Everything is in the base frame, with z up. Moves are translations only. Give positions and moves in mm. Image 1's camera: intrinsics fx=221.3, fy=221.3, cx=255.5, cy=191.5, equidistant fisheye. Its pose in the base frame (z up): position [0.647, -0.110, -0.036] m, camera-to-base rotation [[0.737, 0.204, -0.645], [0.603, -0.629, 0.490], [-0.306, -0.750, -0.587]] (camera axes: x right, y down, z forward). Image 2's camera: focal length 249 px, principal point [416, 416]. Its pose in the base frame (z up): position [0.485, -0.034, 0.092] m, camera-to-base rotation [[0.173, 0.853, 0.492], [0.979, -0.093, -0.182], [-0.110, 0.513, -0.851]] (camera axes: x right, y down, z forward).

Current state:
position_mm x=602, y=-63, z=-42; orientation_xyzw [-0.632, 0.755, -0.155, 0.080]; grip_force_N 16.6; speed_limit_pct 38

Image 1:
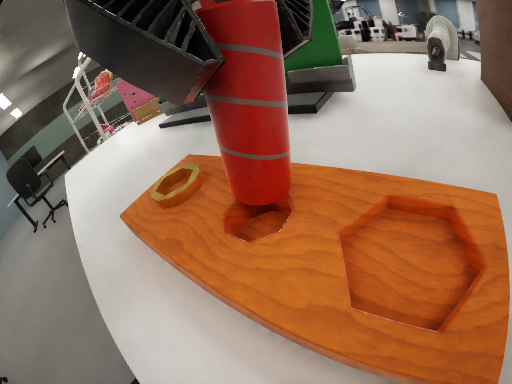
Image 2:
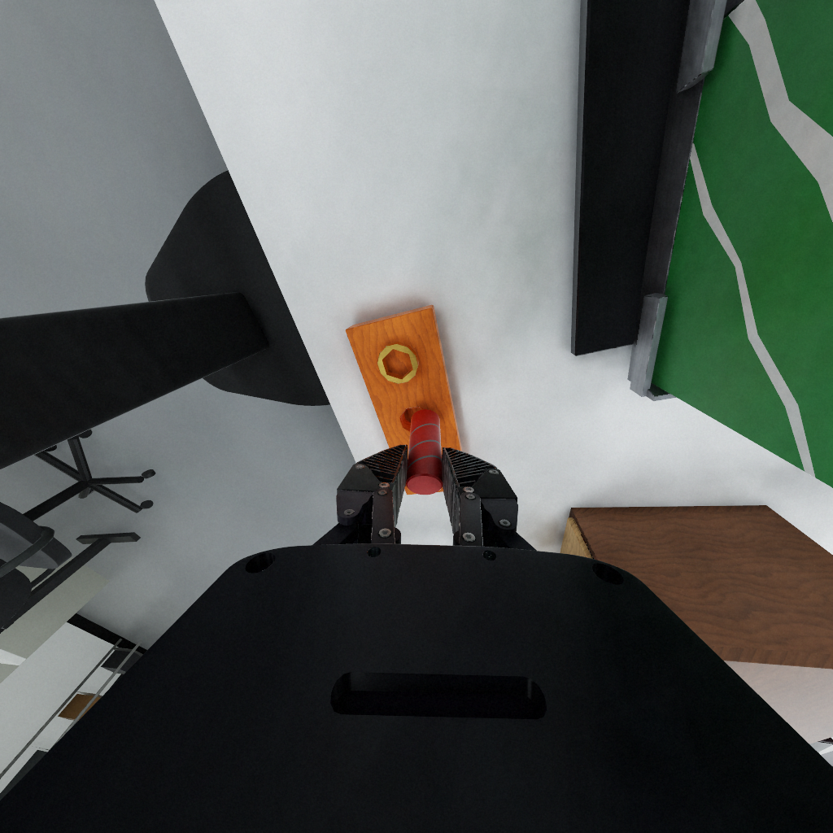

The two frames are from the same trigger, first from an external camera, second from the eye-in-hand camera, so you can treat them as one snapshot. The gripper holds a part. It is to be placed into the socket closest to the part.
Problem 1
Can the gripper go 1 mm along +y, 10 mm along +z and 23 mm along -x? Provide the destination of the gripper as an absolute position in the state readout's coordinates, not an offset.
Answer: x=579, y=-62, z=-32
